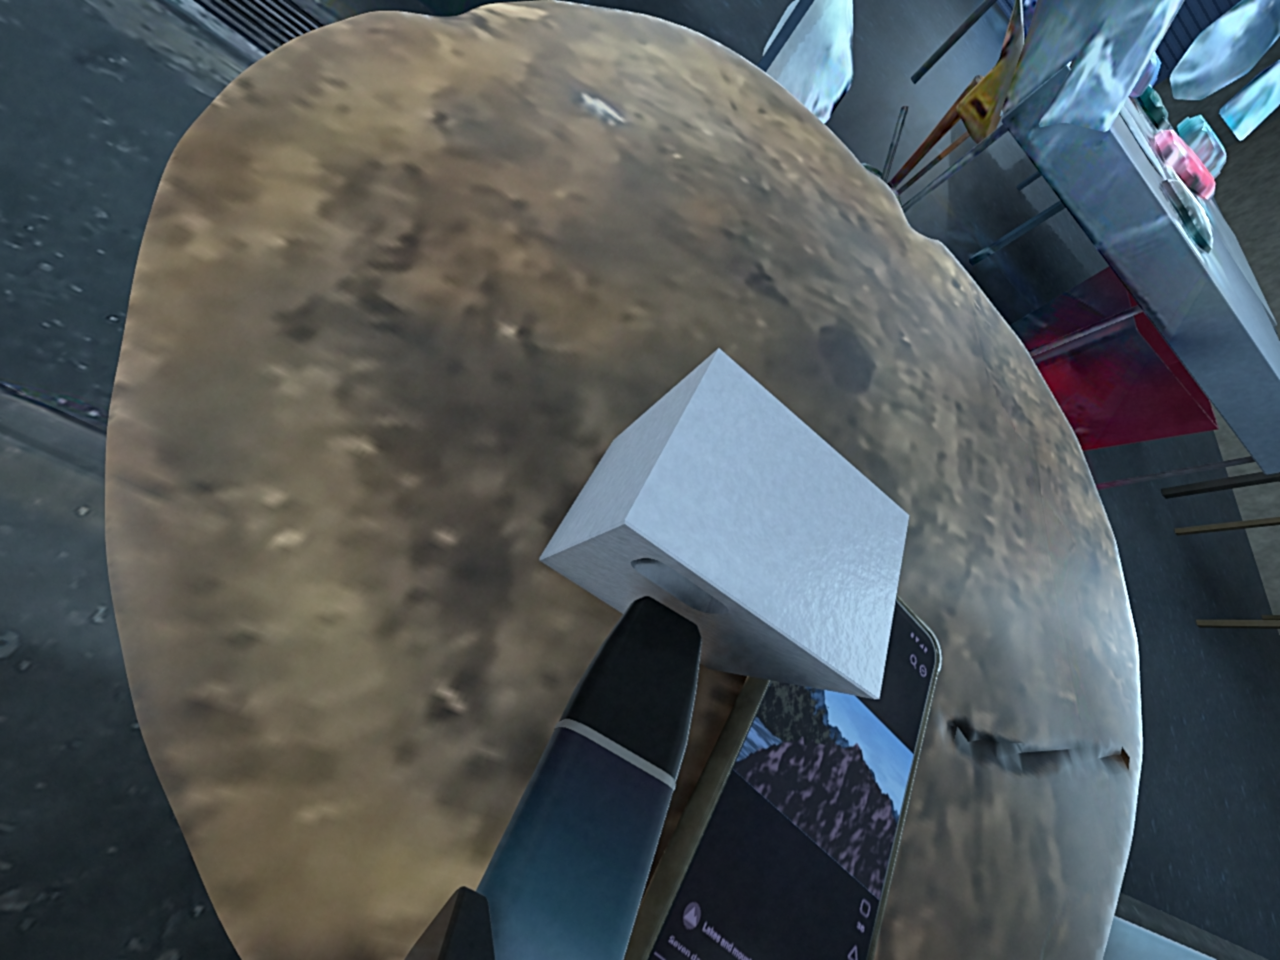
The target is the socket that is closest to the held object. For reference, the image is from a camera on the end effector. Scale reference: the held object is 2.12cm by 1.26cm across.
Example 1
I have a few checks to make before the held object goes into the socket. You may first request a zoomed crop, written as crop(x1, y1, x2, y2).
crop(250, 350, 860, 960)
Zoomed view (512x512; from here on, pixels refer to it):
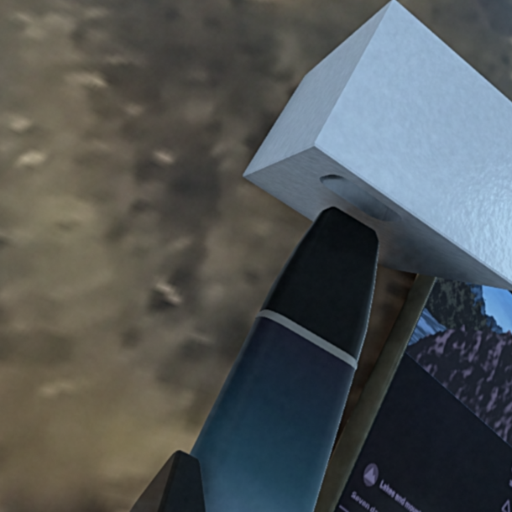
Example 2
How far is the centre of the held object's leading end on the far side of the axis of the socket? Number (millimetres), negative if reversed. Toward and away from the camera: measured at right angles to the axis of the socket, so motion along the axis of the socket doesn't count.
2.4
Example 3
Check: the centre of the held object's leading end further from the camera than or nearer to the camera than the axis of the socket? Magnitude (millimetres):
further, 2.4 mm
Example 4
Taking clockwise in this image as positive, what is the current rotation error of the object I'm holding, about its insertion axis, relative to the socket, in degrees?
-12°
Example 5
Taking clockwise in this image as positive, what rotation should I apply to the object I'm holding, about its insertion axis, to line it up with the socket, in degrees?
+12°
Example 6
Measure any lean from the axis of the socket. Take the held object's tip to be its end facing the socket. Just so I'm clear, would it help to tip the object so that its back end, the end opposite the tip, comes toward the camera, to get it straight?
No
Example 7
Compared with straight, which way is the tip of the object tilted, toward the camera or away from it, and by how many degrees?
Away from the camera, 11°
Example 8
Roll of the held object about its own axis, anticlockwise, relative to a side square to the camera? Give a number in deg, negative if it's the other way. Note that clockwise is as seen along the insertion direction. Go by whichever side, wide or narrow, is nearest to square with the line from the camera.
-16
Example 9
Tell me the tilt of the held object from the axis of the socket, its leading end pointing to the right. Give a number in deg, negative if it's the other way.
-2
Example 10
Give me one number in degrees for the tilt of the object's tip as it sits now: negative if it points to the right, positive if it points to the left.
+2°
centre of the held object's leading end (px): (351, 221)
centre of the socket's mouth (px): (359, 199)
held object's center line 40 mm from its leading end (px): (274, 417)
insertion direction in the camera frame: [0.43, -0.77, 0.47]
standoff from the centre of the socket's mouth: 5.2 mm
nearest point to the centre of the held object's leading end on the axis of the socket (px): (351, 218)
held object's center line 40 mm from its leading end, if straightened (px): (270, 408)
